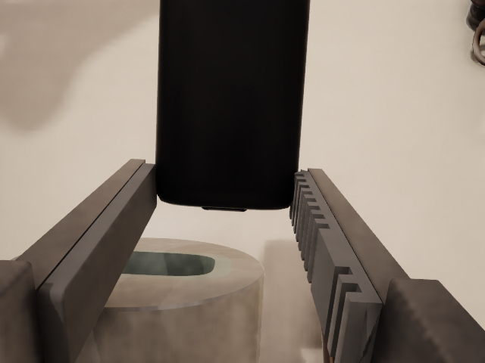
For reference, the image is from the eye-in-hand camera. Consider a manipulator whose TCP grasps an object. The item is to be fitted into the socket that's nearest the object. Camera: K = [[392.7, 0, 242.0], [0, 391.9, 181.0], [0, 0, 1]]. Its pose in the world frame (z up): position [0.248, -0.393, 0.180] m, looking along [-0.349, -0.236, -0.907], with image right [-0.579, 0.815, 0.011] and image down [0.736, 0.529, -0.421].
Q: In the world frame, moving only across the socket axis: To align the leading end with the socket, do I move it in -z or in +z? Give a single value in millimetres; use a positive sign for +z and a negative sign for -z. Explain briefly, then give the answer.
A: Move right ≈ -21.3 mm, along [-0.59, 0.79, -0.14]
Move away from the camera ≈ 2.7 mm, along [-0.30, -0.38, -0.87]
z: -21.3 × -0.14 + 2.7 × -0.87 = 0.6 mm
Answer: 0.6
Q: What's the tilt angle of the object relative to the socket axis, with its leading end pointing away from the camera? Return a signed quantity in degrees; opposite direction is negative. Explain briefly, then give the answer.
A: If it were straight, the object would be seen about 83° from end-on
It's seen about 80° from end-on
Its tail end leans 83 - 80 = 3° toward the camera, so its leading end points away from the camera
Answer: 3
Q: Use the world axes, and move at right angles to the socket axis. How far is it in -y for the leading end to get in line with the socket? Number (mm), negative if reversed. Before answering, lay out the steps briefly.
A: Move right ≈ -21.3 mm, along [-0.59, 0.79, -0.14]
Move away from the camera ≈ 2.7 mm, along [-0.30, -0.38, -0.87]
y: -21.3 × 0.79 + 2.7 × -0.38 = -17.9 mm
Answer: 17.9
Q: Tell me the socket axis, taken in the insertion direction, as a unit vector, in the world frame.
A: [0.75, 0.48, -0.47]
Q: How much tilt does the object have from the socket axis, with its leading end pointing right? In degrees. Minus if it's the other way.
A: 0
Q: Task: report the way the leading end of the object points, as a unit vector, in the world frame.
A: [0.72, 0.45, -0.52]
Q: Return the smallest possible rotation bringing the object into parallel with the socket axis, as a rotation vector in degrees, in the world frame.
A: [2, -3, 0]
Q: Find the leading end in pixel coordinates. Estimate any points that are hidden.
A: (225, 206)
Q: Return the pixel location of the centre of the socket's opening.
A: (140, 261)
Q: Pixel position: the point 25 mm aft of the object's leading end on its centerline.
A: (230, 109)
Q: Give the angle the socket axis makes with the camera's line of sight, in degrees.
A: 75 degrees
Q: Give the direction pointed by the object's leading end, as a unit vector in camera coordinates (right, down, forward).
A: [-0.05, 0.99, 0.12]
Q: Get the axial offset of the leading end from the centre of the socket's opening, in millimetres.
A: 15.6 mm
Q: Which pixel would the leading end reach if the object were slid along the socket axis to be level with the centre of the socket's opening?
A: (222, 265)
